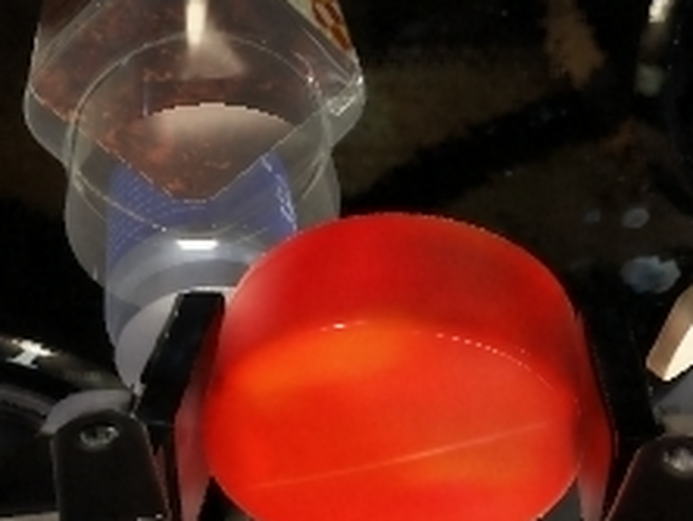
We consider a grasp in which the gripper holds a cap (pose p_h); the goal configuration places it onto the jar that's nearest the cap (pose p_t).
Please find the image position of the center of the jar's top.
(203, 219)
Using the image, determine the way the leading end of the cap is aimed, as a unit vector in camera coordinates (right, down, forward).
[0.06, -0.60, 0.80]
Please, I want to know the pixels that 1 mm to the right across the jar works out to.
5.5
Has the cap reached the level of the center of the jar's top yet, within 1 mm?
No
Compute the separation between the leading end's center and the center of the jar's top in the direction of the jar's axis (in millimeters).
37 mm
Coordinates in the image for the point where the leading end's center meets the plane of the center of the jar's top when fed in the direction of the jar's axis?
(358, 202)
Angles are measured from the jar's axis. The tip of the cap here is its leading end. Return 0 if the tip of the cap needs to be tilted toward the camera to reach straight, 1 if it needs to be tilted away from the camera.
0
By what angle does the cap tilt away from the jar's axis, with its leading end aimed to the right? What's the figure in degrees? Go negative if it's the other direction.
14
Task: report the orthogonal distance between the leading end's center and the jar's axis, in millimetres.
29 mm
